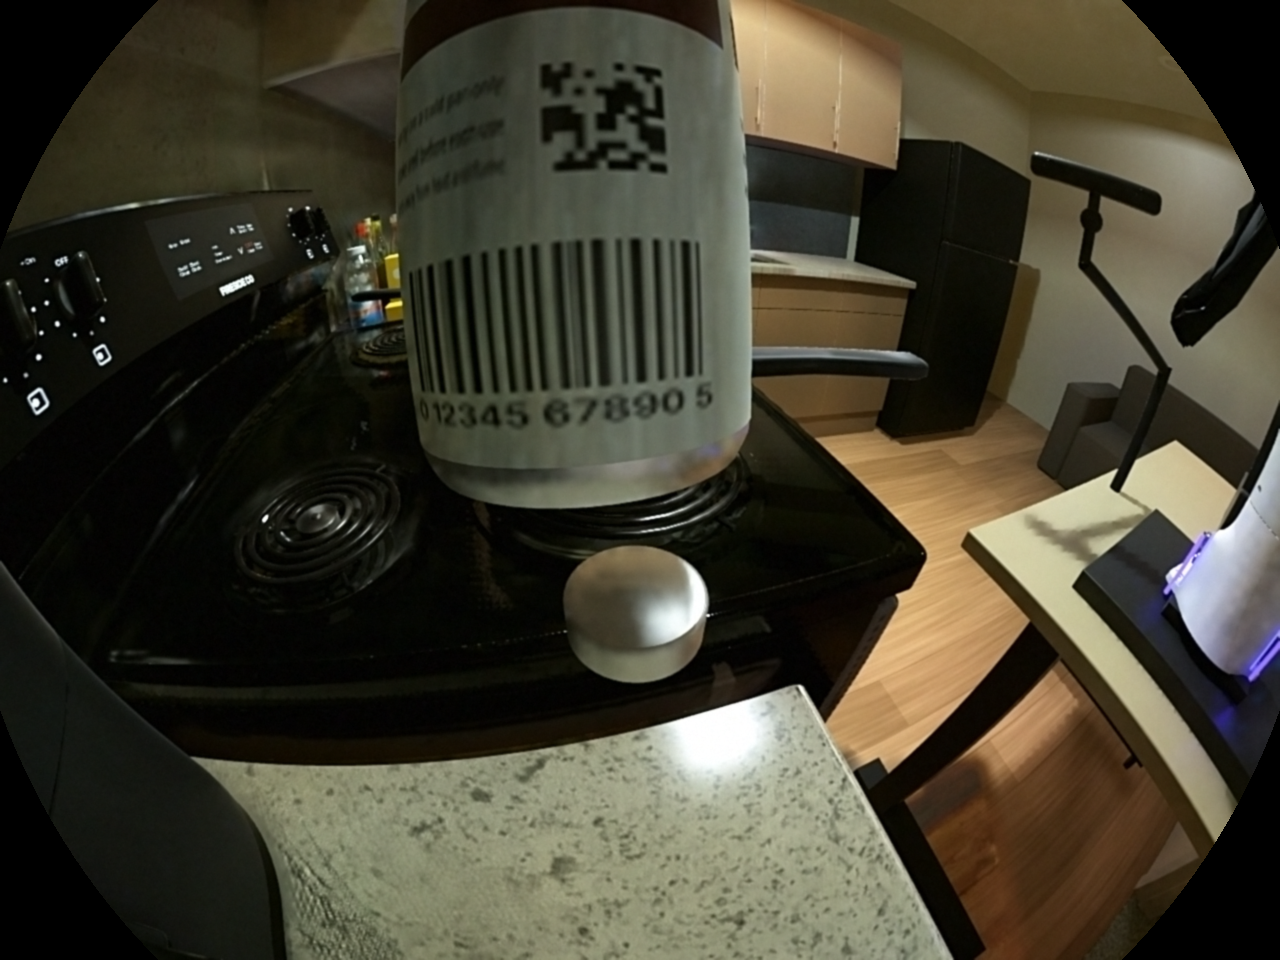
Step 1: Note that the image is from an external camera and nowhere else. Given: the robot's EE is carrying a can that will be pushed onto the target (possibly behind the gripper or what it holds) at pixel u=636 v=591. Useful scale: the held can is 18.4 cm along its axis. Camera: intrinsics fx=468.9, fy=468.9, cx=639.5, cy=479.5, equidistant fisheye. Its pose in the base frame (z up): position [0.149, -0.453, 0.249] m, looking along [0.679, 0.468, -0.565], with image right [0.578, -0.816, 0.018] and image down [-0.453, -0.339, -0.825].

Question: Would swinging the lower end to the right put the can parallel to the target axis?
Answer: no
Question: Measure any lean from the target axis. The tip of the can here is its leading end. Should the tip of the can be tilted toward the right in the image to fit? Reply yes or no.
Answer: no
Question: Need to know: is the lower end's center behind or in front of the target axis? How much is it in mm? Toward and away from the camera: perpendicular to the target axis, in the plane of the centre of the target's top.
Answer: 11.5 mm behind
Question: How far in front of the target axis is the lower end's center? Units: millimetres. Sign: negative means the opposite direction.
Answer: -11.5
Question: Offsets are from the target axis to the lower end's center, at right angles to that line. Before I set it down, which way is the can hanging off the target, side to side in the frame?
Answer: Left
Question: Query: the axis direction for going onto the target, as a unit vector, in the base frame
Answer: [0.00, 0.00, -1.00]
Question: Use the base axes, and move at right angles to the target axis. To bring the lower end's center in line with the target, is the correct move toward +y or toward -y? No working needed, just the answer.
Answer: -y
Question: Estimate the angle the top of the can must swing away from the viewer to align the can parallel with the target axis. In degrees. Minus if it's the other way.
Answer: -13
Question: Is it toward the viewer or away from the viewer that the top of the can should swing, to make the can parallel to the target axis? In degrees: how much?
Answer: 13 degrees toward
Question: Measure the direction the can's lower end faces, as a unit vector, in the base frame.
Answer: [-0.15, -0.18, -0.97]
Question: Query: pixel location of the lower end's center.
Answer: [587, 447]
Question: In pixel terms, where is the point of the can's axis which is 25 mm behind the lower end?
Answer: [576, 294]
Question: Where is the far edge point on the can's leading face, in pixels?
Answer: [593, 412]
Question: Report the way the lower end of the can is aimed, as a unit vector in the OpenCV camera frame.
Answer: [0.04, 0.93, 0.37]
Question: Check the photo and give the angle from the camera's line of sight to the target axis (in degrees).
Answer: 42
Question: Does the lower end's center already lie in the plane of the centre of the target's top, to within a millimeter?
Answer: no
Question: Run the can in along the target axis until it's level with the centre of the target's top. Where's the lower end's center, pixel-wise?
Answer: [593, 548]
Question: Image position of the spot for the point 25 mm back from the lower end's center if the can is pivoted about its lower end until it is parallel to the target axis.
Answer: [582, 297]
